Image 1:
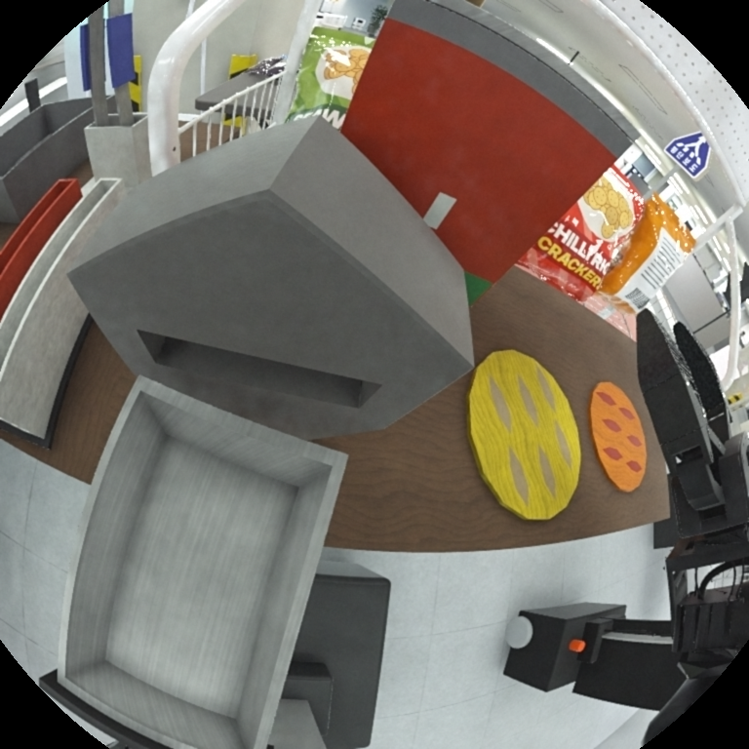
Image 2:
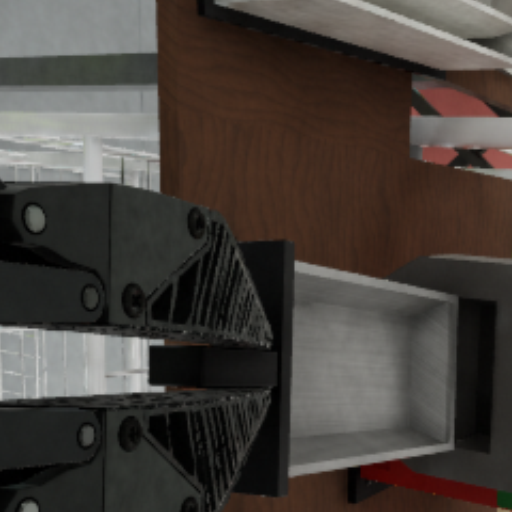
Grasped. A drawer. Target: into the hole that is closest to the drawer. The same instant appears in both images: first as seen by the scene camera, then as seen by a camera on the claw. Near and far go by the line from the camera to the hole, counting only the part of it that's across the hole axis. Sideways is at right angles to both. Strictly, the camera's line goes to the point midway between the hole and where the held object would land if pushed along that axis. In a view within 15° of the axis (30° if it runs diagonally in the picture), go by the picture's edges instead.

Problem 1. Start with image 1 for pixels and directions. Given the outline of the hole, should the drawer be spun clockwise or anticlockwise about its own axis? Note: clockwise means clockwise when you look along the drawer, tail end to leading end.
clockwise
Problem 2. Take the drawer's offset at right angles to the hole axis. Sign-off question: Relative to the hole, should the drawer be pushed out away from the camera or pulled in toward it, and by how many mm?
In toward the camera, 9.6 mm
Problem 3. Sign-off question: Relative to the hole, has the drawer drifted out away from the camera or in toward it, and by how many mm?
Out away from the camera, 9.6 mm
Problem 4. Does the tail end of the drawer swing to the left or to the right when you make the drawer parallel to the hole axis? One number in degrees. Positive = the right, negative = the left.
10
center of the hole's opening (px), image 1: [254, 373]
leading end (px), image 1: [238, 423]
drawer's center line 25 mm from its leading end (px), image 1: [206, 510]
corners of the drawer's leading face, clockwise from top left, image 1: [139, 373], [349, 454], [339, 465], [160, 396]
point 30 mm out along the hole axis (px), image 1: [230, 492]
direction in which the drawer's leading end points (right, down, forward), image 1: [0.24, -0.85, 0.48]
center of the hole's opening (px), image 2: [471, 376]
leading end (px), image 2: [437, 372]
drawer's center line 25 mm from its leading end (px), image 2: [401, 371]
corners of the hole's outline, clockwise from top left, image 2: [453, 296], [496, 301], [489, 454], [448, 446]
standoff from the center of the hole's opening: 11.3 mm
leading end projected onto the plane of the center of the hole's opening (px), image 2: [451, 367]
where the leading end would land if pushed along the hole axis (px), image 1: [247, 384]
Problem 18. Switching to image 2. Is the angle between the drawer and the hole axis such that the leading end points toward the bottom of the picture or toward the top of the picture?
down
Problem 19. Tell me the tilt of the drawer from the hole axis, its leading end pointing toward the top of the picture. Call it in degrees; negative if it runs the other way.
-9
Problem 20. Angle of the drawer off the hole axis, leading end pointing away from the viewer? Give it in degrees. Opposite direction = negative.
4
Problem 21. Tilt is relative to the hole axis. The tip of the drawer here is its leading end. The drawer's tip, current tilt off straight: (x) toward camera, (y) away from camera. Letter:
y
